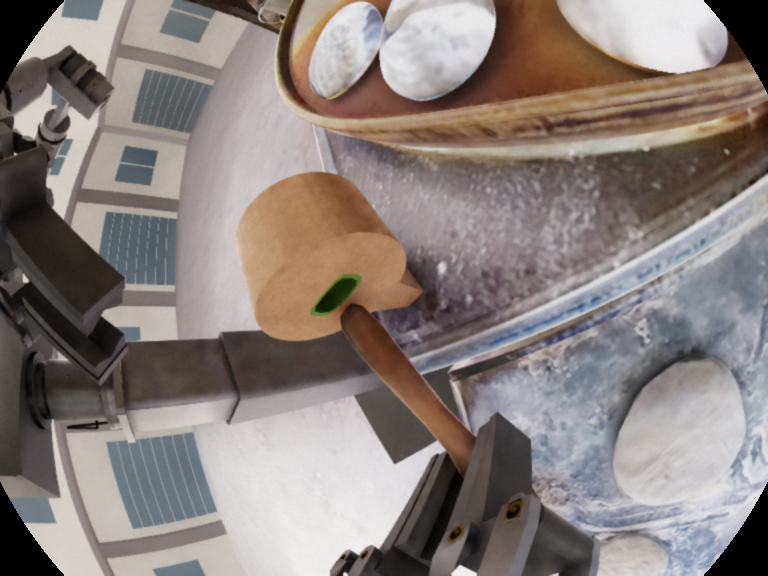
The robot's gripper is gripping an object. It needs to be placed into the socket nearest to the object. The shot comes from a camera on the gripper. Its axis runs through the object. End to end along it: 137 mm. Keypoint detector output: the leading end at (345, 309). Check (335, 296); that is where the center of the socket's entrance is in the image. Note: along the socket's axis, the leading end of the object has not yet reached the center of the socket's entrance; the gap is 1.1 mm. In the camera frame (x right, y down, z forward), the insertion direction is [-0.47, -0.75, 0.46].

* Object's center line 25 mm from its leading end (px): (375, 345)
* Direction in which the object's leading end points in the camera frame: [-0.63, -0.68, 0.38]
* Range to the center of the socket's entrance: 14.1 cm
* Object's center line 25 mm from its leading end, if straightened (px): (367, 350)
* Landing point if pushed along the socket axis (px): (344, 307)

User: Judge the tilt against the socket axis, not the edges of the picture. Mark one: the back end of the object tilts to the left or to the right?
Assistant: right

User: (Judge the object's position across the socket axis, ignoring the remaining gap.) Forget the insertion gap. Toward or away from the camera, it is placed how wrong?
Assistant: Too far away from the camera

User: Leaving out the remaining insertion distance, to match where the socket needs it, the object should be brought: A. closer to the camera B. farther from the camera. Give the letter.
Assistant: A

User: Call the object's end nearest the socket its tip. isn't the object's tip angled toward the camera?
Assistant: yes

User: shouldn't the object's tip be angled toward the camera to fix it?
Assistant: no
